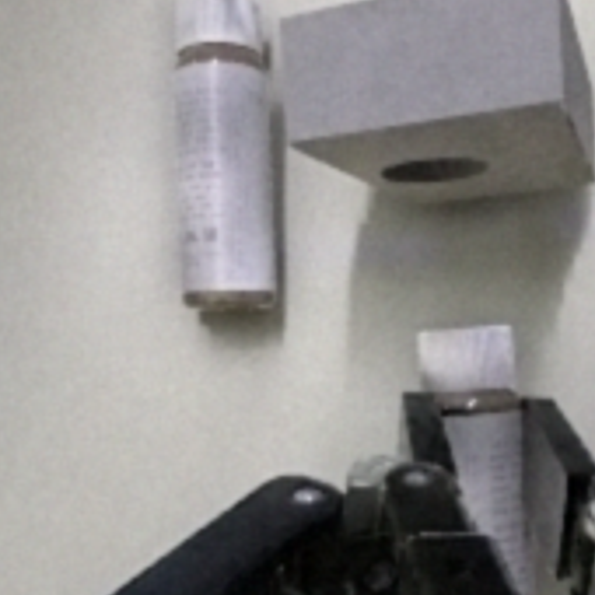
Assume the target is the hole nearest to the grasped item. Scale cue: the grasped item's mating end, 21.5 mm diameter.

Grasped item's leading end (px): (464, 329)
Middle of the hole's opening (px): (434, 171)
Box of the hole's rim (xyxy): [380, 158, 489, 182]
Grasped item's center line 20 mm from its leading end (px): (470, 417)
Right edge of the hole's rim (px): (489, 167)
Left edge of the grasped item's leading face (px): (417, 332)
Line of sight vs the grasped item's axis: 88°
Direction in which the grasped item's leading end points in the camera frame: [-0.07, -1.00, 0.01]
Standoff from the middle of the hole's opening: 34.8 mm
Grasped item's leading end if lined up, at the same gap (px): (442, 330)
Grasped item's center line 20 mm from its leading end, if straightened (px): (468, 417)
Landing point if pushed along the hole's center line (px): (456, 176)
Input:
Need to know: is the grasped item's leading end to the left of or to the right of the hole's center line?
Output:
Right
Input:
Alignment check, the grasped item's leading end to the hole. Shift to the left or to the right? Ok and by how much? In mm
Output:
4.8 mm left
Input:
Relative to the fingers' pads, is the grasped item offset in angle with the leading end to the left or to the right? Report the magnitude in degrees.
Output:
6° left
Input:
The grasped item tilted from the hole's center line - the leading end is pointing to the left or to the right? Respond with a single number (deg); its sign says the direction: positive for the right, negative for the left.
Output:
-1
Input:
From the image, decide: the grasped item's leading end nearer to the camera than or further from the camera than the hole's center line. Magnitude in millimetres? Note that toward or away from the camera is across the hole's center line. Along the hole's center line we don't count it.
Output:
Can't tell exactly from this view: probably between 4.0 mm further and 20.0 mm further. I'd look again from closer, or from another side.
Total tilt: 2°
